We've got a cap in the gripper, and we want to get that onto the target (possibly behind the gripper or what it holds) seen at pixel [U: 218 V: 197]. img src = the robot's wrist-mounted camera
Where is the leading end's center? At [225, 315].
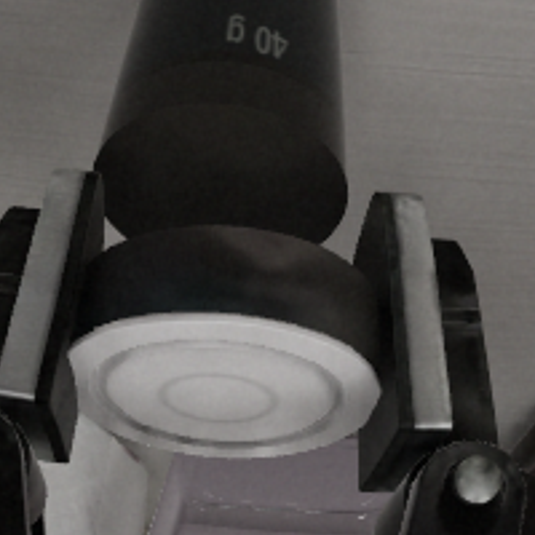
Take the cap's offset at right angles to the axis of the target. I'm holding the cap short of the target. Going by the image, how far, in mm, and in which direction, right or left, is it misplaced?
2.9 mm, right
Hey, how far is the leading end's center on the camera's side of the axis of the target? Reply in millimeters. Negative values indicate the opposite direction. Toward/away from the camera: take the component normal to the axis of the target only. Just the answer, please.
3.8
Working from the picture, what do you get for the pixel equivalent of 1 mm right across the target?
6.4
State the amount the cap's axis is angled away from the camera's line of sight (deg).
59°
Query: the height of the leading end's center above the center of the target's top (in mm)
24.0 mm
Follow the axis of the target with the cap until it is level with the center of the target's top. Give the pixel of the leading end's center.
[239, 183]
